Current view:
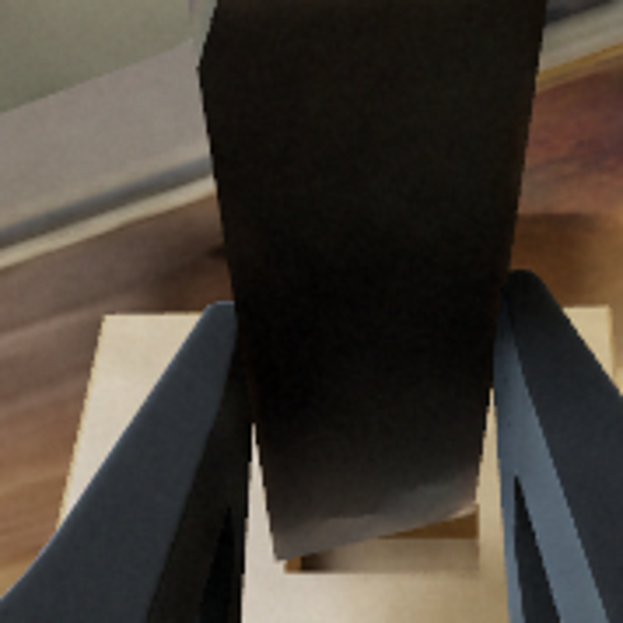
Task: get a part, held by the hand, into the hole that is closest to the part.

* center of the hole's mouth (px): (382, 537)
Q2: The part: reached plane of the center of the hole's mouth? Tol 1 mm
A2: no
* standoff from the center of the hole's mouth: 16.9 mm
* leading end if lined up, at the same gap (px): (368, 475)
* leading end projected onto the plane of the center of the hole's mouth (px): (384, 569)
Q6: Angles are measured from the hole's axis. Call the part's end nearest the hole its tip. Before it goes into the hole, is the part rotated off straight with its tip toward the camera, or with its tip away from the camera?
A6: It's rotated with its tip away from the camera.
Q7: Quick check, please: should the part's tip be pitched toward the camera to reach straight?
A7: Yes
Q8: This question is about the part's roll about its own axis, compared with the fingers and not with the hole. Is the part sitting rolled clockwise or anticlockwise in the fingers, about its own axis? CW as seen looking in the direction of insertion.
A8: anticlockwise
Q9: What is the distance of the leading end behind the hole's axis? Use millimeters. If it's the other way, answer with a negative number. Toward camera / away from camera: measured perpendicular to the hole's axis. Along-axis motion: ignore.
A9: -3.1
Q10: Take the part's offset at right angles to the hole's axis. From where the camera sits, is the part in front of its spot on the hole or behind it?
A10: in front
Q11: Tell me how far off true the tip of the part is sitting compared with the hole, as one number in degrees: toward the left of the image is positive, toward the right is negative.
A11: 5°
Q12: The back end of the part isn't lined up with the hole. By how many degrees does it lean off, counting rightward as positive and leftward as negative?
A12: +5°
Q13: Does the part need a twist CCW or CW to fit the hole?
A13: It needs a 15° twist CW.
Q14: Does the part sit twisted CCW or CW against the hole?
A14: It sits twisted 15° CCW.
